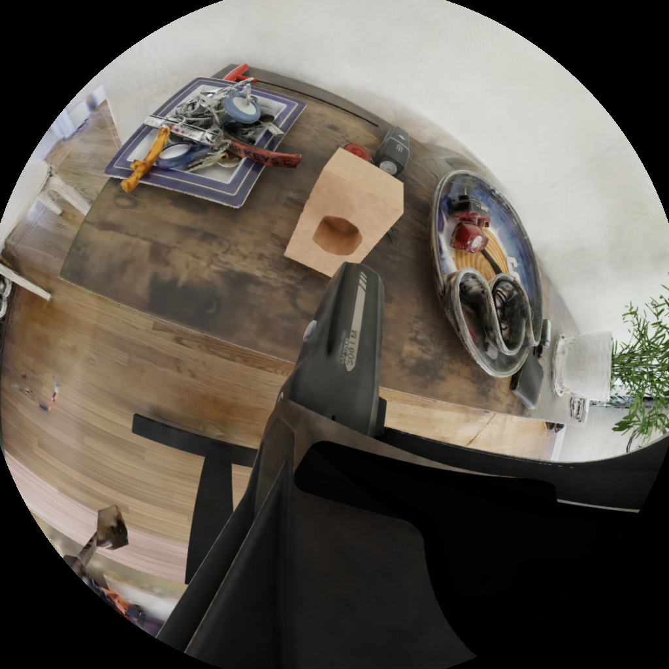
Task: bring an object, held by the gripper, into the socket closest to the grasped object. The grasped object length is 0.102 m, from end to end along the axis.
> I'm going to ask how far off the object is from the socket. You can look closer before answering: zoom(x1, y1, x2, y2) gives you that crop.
zoom(170, 150, 490, 470)
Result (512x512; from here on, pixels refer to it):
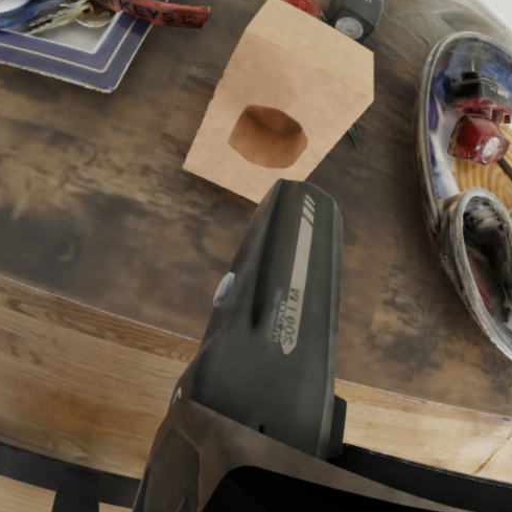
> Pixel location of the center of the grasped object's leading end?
(296, 210)
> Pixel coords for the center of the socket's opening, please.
(266, 138)
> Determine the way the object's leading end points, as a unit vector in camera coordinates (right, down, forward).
[0.19, -0.80, 0.57]
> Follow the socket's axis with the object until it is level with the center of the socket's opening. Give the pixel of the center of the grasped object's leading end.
(311, 141)
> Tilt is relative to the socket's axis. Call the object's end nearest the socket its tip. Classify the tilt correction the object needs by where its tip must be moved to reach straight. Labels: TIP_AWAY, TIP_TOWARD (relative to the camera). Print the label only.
TIP_TOWARD
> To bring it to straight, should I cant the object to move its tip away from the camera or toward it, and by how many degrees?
Tip toward the camera, 6°
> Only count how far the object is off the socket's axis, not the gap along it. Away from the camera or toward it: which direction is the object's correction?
Away from the camera.
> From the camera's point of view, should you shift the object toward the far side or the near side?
The far side
